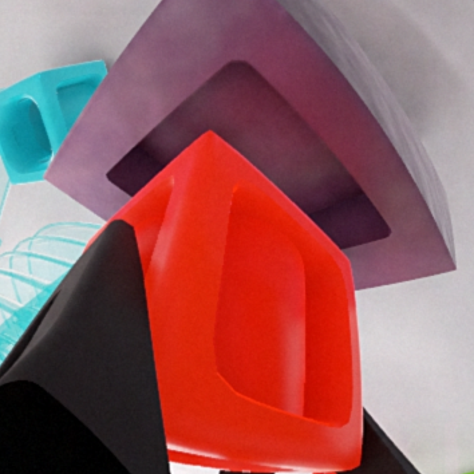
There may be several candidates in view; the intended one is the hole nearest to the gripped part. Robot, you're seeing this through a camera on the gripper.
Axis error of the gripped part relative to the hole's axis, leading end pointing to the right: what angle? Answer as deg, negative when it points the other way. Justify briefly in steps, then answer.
Leading end at (215, 248)
30 mm back along its center line: (192, 379)
If it were straight, that would be at (167, 379)
The difference has a component of 22.6 px to the right
At about 5.47 px/mm, that's 22.6 / 5.47 = 4.1 mm
Its rear end leans asin(4.1 / 30) = 8° that way, so its leading end points to the left
=> -8
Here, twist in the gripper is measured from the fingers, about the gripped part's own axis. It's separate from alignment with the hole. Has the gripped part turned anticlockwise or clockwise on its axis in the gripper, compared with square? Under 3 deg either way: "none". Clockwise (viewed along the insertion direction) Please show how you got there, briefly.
Across its leading end, its midline runs from (136, 191) to (276, 292)
Square in the fingers, that would run from (135, 192) to (276, 291)
So it's rolled about 1° clockwise
=> none
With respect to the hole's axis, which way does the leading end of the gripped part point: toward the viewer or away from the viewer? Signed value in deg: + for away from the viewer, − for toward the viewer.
+12
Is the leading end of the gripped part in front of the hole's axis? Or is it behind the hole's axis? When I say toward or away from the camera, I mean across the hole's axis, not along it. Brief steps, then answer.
Leading end at (215, 248), hole at (241, 202)
Gap along the axis ≈ 8.4 mm
Pushed straight in, it lands at (225, 218)
Its miss has a component of 20.0 px away from the viewer
Scale that way ≈ 2.55 px/mm
Offset = 20.0 / 2.55 = 7.8 mm
=> behind
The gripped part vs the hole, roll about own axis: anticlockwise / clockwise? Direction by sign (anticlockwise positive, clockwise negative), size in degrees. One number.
0
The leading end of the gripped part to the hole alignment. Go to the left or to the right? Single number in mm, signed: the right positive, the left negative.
+2.2
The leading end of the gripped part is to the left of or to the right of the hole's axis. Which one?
left
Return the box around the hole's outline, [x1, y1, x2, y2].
[102, 53, 395, 273]
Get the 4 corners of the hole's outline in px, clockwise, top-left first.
(102, 176), (238, 53), (395, 235), (238, 273)
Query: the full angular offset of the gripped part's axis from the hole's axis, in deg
14
